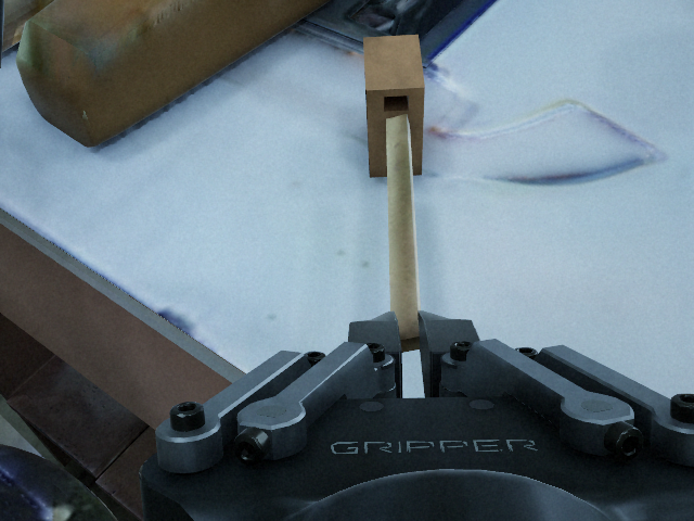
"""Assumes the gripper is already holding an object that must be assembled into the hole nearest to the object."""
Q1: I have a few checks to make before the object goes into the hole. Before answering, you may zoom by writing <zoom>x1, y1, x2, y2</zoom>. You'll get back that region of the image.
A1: <zoom>350, 60, 480, 190</zoom>
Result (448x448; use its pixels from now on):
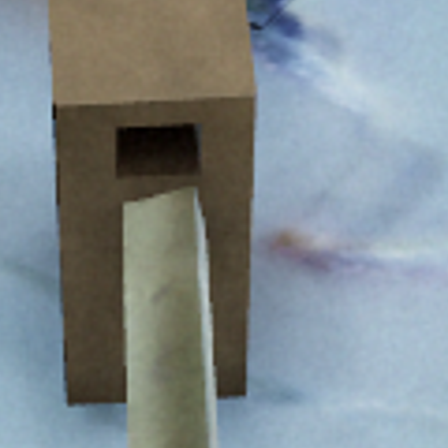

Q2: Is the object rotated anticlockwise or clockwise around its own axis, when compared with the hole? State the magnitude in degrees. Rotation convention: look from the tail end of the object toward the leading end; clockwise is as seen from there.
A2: 15 degrees anticlockwise

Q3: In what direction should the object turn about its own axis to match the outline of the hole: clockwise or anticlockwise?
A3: Clockwise

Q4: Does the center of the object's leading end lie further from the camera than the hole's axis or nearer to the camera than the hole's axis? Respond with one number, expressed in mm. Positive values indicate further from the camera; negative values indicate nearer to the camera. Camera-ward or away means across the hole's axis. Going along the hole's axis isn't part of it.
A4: 2.3

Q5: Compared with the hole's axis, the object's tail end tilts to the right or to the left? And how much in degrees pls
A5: 1 degree left

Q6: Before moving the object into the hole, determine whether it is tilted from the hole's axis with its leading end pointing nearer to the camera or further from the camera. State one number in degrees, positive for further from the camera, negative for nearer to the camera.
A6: 5

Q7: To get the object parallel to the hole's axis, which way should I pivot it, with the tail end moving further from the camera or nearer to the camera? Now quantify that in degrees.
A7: 5 degrees further

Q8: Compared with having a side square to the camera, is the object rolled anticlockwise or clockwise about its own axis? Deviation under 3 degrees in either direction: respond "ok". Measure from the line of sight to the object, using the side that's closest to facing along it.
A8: Anticlockwise

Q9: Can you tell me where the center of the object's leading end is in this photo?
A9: (164, 215)

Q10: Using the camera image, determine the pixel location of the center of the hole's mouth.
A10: (159, 151)

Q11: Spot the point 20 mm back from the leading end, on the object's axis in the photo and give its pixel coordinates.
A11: (168, 322)

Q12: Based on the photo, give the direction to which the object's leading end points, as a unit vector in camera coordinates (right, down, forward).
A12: [0.02, -0.72, 0.69]

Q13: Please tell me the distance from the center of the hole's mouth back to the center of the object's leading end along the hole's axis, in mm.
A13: 8.7

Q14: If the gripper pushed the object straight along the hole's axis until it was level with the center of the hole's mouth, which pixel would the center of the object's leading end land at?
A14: (159, 166)
